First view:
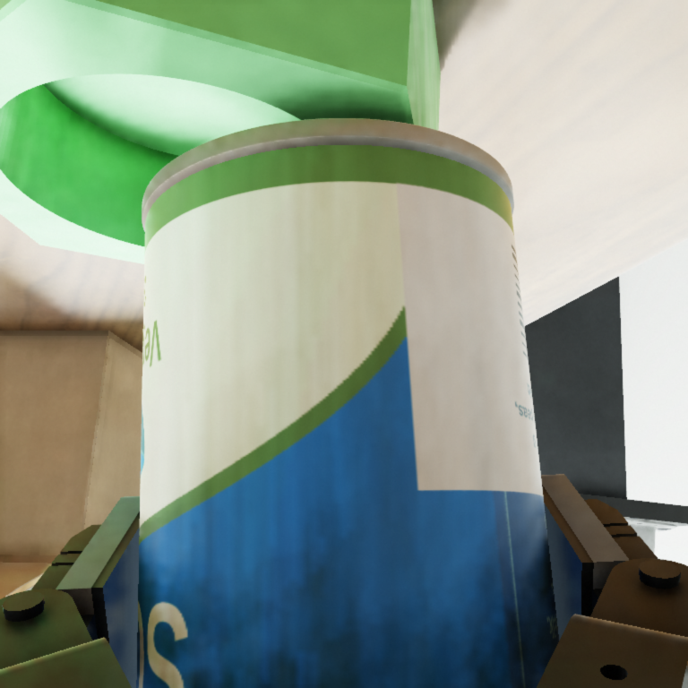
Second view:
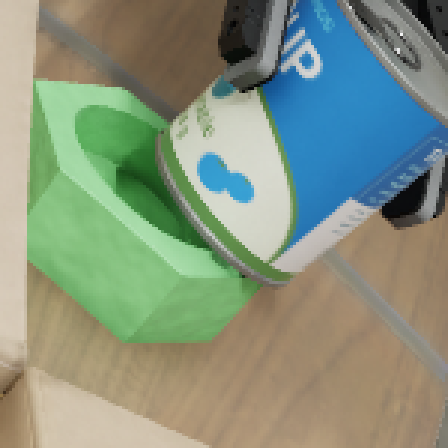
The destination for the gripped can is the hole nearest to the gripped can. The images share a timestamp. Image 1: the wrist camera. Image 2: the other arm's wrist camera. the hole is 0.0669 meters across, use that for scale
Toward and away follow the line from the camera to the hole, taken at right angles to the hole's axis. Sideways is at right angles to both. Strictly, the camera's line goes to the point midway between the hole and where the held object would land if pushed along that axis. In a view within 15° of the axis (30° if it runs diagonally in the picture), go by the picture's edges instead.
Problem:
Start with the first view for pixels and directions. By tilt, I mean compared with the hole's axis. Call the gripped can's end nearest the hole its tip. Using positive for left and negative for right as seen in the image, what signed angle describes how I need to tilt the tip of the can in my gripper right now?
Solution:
-7°
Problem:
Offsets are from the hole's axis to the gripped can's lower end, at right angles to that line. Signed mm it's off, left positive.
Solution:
-27.2 mm
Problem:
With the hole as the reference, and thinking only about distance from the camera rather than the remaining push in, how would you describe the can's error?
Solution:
Closer to the camera than the target
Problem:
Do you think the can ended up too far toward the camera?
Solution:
Yes
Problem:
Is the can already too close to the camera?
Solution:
Yes
